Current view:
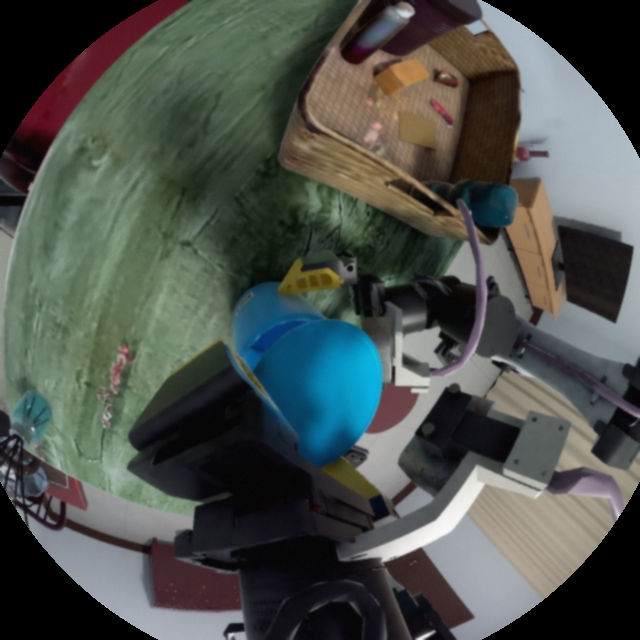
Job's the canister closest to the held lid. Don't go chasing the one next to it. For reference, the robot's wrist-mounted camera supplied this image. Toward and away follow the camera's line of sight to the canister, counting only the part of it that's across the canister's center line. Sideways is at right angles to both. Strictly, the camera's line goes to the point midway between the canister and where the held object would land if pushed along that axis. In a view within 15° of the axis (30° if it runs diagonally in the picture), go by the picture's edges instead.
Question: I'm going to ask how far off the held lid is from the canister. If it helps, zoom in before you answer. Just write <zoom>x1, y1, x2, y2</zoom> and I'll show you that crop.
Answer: <zoom>170, 140, 460, 430</zoom>
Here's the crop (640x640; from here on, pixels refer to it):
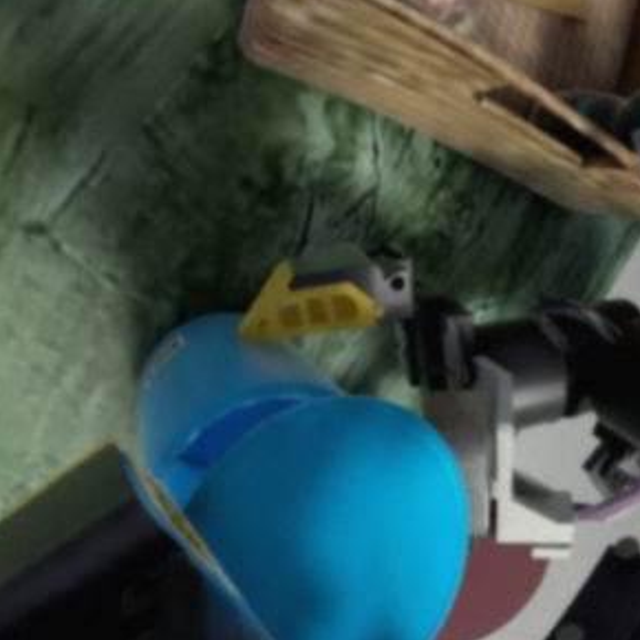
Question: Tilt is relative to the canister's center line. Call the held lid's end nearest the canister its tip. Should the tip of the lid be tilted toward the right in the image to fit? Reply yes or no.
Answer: yes
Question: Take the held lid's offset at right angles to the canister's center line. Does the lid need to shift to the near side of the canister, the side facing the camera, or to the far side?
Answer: far
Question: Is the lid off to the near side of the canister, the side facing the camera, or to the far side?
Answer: near
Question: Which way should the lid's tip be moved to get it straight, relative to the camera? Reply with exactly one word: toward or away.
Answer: toward
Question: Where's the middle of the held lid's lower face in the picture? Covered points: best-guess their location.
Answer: [334, 576]
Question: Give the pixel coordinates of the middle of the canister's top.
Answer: [276, 503]
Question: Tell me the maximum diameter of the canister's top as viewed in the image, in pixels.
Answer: 233 px
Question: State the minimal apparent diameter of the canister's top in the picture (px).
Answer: 190 px
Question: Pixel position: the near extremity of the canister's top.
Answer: [226, 407]
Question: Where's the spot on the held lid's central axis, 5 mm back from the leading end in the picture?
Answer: [345, 582]
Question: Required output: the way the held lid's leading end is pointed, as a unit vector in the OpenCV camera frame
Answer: [-0.57, -0.12, 0.81]
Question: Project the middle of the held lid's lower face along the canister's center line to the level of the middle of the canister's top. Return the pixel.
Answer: [274, 469]
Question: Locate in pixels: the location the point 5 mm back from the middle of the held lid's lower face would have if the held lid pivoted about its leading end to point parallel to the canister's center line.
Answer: [341, 587]
